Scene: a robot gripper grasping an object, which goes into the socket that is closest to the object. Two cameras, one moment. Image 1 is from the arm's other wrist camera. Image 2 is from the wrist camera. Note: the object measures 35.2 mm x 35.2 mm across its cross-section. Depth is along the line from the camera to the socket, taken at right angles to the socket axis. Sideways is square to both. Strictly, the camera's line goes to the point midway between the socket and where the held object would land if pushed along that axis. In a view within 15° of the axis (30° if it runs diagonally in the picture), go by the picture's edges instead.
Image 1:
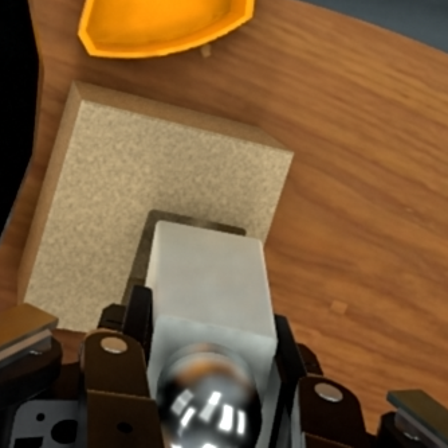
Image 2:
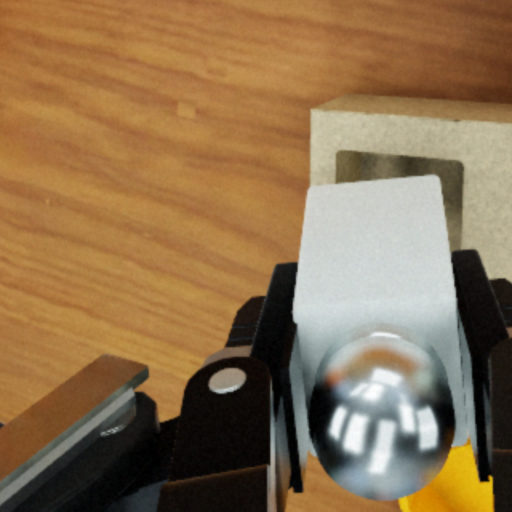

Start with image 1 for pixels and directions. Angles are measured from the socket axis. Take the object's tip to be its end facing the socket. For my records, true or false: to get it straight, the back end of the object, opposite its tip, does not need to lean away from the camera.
False
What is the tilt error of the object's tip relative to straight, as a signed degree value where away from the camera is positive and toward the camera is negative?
+13°
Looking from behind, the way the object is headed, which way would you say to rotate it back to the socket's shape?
Clockwise.
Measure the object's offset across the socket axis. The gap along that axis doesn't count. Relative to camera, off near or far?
Near
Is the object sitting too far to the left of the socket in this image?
No
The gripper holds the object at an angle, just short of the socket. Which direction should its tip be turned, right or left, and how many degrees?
Left, 11 degrees
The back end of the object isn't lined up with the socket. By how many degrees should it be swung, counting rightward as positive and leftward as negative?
+11°
